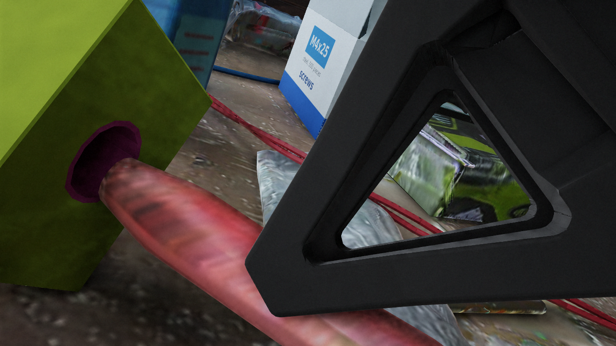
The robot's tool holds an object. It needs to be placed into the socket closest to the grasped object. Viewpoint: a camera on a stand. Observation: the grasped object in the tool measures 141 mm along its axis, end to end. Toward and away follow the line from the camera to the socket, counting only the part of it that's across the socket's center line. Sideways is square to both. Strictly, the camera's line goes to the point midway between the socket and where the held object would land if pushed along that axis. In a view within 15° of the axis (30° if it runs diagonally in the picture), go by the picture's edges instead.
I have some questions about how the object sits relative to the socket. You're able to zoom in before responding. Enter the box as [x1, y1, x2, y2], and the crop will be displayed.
[10, 50, 290, 330]
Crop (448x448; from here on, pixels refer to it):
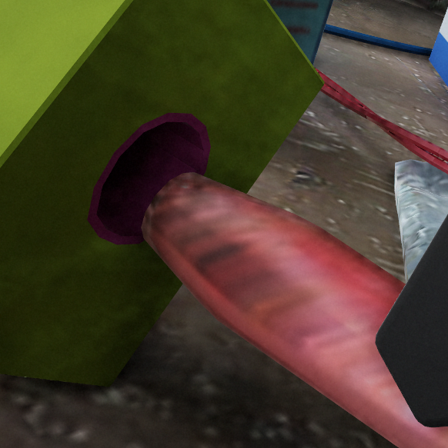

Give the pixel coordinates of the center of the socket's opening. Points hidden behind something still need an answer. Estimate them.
(153, 180)

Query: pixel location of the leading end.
(173, 207)

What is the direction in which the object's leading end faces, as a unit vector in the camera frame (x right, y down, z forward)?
[-0.83, -0.49, 0.26]

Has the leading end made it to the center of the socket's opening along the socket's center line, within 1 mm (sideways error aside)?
No

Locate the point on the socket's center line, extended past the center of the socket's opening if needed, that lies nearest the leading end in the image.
(176, 194)

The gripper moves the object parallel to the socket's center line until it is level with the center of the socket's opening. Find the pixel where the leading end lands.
(150, 192)

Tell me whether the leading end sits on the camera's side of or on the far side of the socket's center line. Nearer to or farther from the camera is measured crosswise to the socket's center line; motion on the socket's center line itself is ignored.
Far side

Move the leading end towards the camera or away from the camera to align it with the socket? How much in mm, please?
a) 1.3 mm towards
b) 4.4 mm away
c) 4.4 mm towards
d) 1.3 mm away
a

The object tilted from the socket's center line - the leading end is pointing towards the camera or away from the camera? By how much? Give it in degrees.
Towards, 0.9 deg

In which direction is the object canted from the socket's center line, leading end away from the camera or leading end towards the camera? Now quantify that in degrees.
Towards, 0.9 deg

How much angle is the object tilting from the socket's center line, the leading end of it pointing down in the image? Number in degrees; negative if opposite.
-1.3

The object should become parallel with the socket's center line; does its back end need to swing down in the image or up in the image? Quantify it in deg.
Up, 1.3 deg
